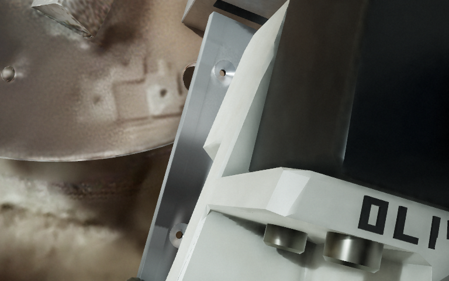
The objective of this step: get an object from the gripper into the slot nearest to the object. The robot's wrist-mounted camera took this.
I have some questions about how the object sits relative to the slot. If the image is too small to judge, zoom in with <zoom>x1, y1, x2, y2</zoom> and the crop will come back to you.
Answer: <zoom>110, 0, 360, 250</zoom>
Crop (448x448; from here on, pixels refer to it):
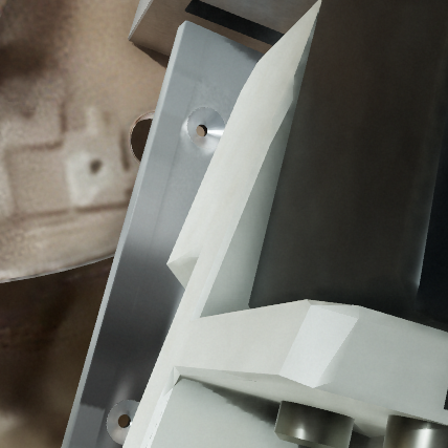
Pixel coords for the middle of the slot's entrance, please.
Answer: [245, 27]
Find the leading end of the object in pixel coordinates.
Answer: [226, 41]
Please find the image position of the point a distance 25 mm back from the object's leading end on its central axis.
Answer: [197, 147]
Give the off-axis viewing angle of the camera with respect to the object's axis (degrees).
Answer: 66
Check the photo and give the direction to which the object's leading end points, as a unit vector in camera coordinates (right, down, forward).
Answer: [0.25, -0.95, 0.18]
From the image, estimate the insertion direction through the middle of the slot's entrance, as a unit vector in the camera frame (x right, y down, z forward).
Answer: [0.29, -0.95, 0.06]
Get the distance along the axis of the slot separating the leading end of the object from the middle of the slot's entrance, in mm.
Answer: 4.5
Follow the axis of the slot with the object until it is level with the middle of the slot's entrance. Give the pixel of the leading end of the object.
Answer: [232, 22]
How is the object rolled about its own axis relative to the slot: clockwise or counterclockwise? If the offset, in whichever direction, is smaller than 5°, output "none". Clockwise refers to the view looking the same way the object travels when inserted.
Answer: Clockwise
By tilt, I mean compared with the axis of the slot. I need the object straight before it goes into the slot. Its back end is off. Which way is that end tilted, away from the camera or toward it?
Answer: Toward the camera.
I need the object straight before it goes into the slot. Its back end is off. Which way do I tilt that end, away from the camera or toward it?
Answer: Away from the camera.
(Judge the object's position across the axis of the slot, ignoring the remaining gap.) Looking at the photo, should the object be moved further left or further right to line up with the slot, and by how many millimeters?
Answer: Further right, 3.1 mm
